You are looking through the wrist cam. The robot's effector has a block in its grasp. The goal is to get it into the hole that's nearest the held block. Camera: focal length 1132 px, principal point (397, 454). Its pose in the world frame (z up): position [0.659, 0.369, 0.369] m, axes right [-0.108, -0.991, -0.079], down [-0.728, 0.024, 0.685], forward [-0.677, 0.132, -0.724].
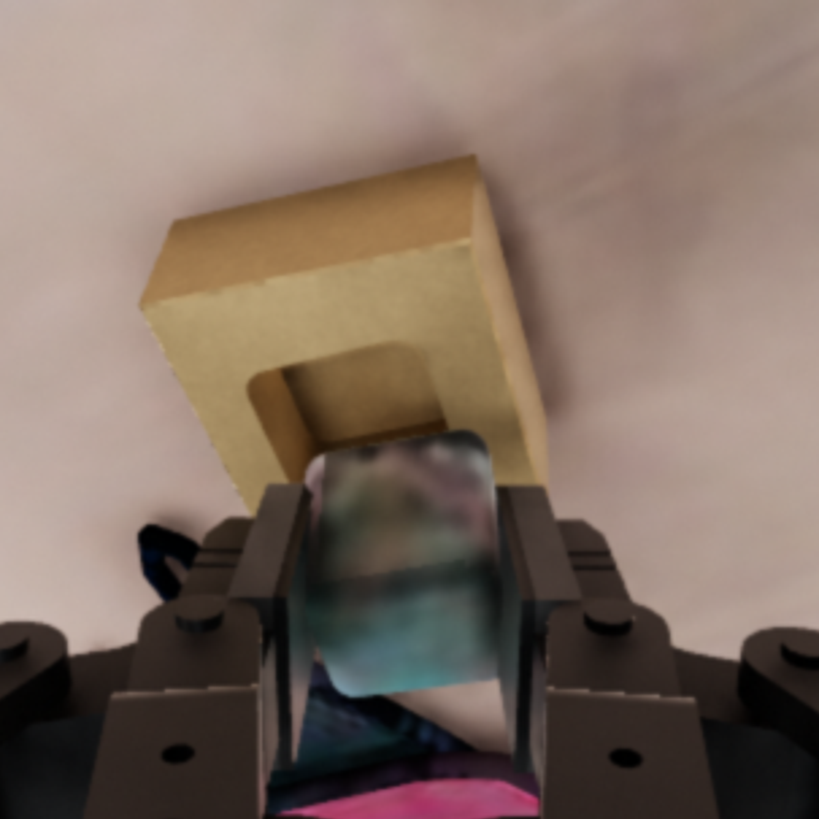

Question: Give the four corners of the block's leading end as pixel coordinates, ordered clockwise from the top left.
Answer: (303, 442), (480, 419), (504, 543), (345, 561)
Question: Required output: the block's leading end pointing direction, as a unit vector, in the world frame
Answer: [0.03, 0.06, -1.00]
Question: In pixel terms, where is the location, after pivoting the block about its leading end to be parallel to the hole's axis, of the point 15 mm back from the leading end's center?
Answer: (400, 575)
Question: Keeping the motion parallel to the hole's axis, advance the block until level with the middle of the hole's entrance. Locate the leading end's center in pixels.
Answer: (414, 434)
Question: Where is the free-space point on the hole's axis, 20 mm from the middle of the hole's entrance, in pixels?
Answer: (339, 524)
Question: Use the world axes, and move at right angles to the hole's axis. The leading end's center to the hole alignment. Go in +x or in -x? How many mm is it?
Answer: 2 mm +x
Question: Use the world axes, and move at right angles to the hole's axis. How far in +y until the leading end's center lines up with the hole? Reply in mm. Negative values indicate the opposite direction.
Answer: 9
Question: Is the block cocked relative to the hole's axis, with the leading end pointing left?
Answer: yes
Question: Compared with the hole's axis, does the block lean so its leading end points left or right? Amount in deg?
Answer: 4° left
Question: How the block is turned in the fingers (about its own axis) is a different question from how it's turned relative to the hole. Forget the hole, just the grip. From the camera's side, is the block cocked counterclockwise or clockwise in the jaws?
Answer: counterclockwise
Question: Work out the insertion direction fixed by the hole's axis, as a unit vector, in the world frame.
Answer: [0.00, 0.00, -1.00]
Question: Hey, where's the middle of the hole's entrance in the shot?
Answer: (354, 428)
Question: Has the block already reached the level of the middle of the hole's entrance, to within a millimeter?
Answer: no
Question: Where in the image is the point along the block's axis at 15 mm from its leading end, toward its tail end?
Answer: (407, 577)
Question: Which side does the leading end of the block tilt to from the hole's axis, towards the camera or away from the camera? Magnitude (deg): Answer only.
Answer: 1° towards
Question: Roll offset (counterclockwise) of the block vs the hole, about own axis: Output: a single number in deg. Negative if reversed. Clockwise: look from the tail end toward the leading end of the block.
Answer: -5
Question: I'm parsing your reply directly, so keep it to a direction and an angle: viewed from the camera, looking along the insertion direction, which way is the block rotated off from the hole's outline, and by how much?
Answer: clockwise 5°
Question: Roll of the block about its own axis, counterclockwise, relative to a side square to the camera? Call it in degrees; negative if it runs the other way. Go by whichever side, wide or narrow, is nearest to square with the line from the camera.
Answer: 11
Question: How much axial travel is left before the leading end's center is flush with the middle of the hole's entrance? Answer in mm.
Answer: 13 mm
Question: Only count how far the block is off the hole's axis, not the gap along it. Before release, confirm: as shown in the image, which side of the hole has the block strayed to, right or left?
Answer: Right
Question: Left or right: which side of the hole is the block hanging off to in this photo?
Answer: right
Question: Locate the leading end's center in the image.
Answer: (408, 495)
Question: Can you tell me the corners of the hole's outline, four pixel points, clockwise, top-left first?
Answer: (233, 369), (416, 336), (467, 482), (300, 507)
